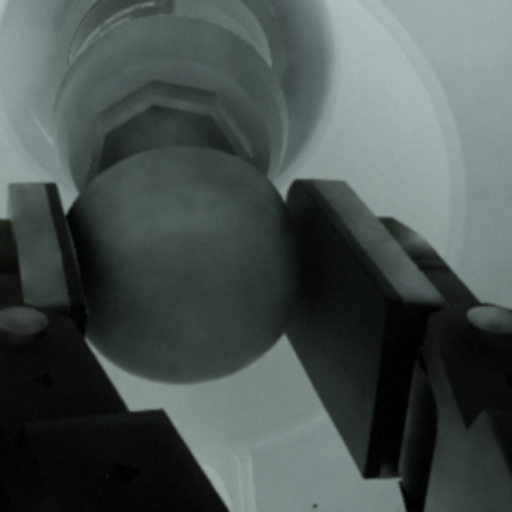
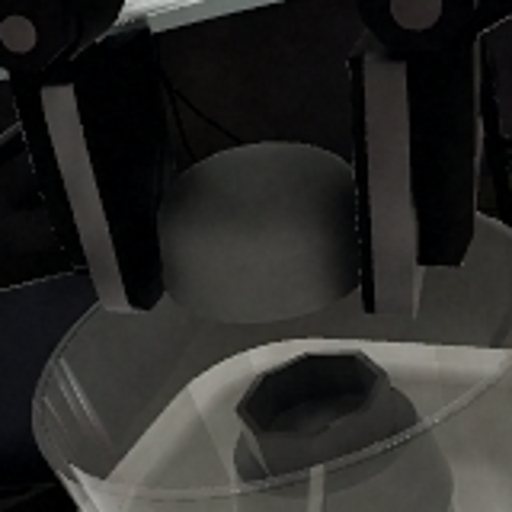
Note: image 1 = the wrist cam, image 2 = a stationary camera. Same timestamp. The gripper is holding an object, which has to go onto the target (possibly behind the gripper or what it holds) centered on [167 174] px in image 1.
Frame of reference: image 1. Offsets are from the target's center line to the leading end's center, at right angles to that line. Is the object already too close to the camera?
No
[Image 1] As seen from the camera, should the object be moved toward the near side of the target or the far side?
near
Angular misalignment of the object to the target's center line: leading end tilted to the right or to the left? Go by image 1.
Left
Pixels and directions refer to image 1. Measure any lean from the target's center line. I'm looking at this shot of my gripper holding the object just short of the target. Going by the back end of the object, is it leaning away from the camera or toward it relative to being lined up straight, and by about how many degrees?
Away from the camera, 8°
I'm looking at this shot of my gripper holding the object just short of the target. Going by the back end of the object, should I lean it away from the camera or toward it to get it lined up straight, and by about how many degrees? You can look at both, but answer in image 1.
Toward the camera, 8°
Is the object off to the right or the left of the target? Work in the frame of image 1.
It's off to the right.
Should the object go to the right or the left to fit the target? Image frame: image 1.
It should go to the left.
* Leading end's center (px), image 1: (174, 251)
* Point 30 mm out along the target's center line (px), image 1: (166, 253)
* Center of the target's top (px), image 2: (309, 391)
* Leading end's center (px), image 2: (268, 255)
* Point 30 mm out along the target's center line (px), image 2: (255, 222)
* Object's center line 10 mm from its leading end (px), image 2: (259, 195)
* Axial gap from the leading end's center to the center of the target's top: 25.4 mm
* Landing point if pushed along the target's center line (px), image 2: (313, 397)
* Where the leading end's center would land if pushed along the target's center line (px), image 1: (173, 184)
